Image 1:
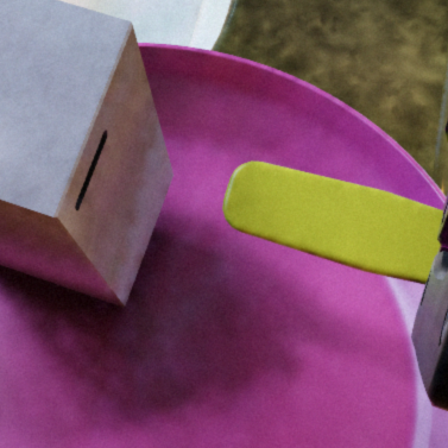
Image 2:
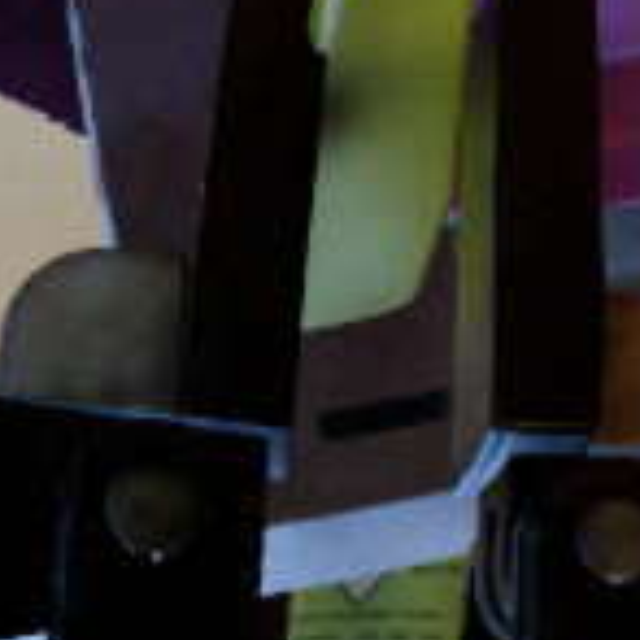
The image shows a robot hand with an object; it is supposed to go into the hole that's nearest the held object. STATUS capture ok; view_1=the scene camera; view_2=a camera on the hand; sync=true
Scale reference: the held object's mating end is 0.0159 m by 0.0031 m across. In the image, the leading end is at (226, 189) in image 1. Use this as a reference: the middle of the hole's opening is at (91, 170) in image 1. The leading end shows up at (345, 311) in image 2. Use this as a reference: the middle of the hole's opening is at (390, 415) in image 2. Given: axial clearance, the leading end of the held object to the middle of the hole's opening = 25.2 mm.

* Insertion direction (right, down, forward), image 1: [-0.94, -0.31, 0.16]
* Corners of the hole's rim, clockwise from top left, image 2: (315, 413), (455, 386), (464, 415), (323, 443)
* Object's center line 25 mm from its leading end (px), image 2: (361, 222)
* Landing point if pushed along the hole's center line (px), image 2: (328, 382)
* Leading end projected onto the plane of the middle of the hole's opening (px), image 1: (106, 151)
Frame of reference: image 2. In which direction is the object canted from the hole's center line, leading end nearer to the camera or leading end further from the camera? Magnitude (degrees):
Further, 1°
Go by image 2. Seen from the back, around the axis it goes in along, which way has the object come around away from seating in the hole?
Counterclockwise
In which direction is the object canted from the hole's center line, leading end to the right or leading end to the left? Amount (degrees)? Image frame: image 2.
Right, 1°
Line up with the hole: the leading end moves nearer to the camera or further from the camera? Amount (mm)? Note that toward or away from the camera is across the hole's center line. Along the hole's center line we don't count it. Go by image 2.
Nearer, 1.7 mm
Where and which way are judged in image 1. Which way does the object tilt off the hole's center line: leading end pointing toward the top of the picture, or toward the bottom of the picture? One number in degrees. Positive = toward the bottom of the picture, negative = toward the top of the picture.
+2
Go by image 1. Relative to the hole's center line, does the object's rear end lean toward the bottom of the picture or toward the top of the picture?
Up
